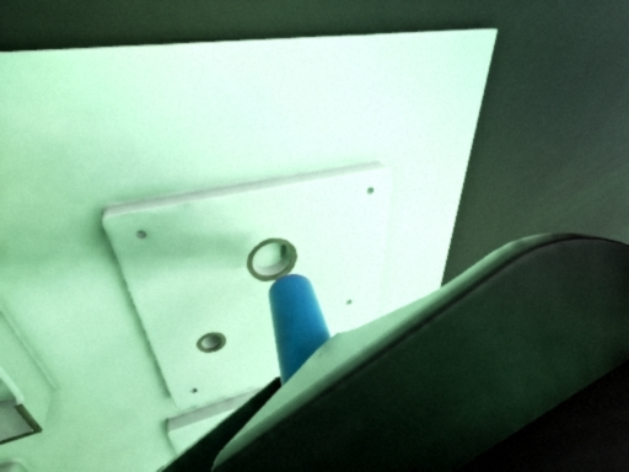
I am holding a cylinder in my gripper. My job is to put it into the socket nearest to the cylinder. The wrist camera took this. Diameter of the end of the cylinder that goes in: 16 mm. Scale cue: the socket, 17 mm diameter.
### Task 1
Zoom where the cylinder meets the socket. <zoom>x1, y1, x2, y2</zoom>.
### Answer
<zoom>180, 170, 400, 390</zoom>
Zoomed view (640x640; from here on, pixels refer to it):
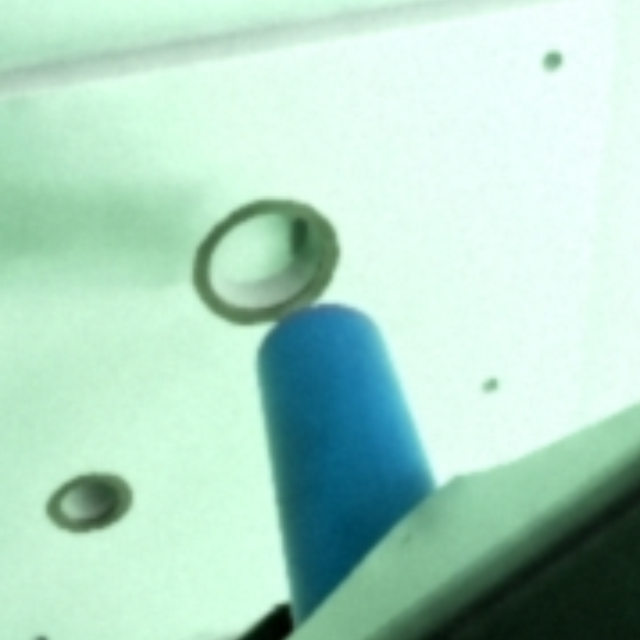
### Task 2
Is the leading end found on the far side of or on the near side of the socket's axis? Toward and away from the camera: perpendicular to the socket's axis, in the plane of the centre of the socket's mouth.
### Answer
Near side
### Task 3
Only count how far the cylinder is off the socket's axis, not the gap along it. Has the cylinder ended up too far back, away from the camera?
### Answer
No
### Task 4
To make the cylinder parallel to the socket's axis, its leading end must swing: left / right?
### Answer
Left
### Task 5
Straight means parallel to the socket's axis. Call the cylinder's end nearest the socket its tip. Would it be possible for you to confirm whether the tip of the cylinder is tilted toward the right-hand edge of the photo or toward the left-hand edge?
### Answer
It is tilted toward the right-hand edge.
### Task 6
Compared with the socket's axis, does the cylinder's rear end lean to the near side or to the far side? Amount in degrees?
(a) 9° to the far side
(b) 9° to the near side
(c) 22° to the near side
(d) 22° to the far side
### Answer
b
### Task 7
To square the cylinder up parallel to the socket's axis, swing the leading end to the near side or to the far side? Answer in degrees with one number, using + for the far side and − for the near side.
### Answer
-9
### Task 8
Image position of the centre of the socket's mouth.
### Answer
(267, 263)
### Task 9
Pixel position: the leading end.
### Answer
(321, 358)
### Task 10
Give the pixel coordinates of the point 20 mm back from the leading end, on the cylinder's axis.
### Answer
(349, 465)
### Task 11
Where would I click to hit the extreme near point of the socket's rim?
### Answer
(246, 219)
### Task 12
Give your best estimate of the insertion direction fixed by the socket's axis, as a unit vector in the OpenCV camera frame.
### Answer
[-0.35, -0.50, 0.79]
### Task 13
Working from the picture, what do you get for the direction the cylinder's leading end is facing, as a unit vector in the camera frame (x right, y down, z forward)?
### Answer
[-0.20, -0.42, 0.89]
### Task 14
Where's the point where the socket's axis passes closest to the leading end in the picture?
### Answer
(326, 388)
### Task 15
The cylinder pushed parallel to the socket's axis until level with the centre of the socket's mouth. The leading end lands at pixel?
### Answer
(262, 235)
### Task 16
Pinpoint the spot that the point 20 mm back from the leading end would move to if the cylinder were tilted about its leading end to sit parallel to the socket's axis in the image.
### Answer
(378, 476)
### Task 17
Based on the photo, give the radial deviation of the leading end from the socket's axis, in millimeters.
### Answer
5.1 mm
